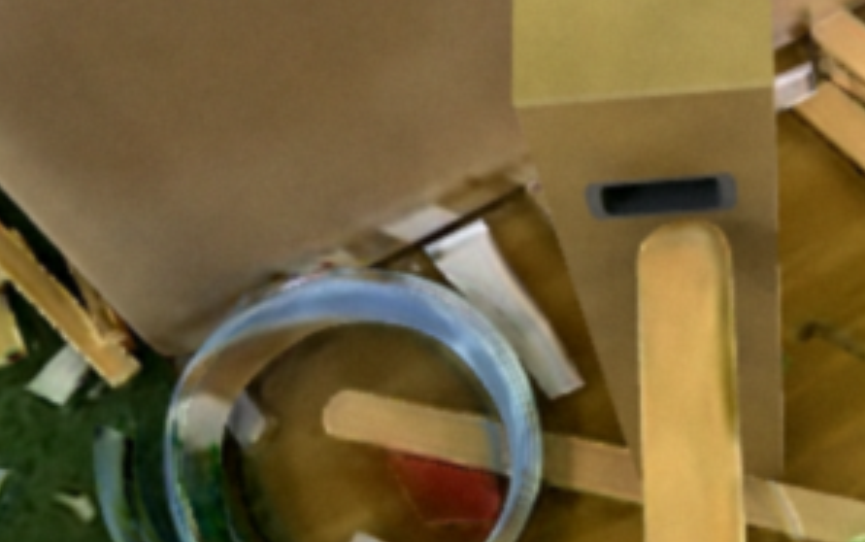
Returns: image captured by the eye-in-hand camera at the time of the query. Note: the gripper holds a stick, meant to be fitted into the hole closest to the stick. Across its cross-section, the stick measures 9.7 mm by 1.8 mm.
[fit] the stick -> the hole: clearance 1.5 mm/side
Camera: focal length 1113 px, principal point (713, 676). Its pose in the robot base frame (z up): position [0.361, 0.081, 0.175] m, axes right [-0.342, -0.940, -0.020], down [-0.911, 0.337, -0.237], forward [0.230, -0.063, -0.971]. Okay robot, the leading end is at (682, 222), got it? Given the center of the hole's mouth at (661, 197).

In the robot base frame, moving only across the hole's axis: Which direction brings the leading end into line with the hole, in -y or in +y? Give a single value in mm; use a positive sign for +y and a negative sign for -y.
+2

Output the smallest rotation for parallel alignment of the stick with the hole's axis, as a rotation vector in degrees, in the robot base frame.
[0, 0, 0]

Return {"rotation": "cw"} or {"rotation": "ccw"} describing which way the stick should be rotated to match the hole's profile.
{"rotation": "cw"}

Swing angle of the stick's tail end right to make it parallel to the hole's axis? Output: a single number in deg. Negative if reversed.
0

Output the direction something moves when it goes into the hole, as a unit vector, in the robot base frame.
[0.95, -0.31, 0.00]

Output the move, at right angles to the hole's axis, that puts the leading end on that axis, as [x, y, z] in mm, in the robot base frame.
[0.7, 2.0, -0.5]

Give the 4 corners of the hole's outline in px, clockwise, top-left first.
(597, 186), (720, 177), (723, 207), (605, 216)

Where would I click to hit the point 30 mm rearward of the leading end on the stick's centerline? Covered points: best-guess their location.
(692, 493)

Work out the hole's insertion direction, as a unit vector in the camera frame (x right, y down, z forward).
[-0.03, -0.97, 0.24]

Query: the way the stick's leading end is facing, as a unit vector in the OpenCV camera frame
[-0.04, -0.97, 0.23]

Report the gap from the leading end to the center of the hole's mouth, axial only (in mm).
3 mm

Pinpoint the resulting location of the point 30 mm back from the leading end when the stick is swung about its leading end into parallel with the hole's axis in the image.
(691, 493)

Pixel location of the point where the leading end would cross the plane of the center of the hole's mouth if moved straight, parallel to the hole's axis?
(681, 193)
